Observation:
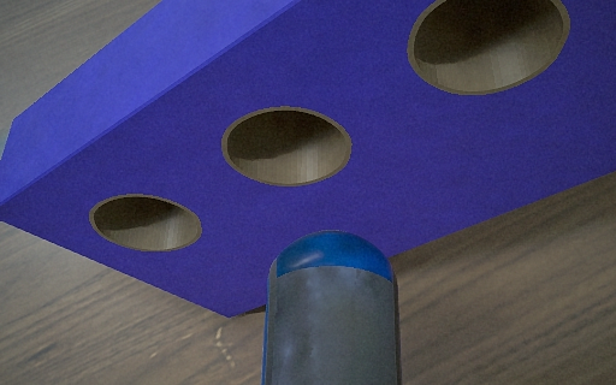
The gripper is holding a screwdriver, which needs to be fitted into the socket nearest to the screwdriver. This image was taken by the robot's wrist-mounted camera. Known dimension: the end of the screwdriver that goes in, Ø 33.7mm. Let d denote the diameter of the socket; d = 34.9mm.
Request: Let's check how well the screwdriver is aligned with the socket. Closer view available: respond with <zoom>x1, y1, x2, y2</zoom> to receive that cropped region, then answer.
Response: <zoom>110, 5, 490, 385</zoom>
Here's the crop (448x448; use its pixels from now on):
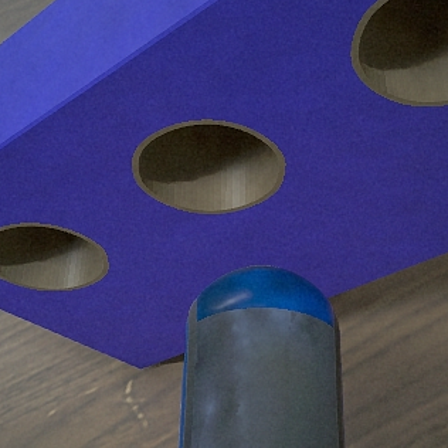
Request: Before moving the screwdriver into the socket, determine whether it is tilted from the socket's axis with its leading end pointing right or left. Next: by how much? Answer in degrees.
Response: right, 1 degree
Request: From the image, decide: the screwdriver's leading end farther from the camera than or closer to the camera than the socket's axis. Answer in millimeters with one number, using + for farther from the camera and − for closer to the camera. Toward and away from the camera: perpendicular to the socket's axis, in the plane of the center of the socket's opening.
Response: -1
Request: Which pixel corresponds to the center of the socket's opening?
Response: [208, 170]
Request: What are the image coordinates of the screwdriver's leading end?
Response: [261, 278]
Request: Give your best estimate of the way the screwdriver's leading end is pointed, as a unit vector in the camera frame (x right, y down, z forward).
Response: [0.02, -0.83, 0.55]
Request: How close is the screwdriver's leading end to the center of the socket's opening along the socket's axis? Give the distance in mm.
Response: 31 mm
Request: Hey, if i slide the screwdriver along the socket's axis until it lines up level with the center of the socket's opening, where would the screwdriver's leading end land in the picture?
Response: [260, 169]
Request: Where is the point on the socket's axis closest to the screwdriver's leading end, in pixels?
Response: [205, 279]
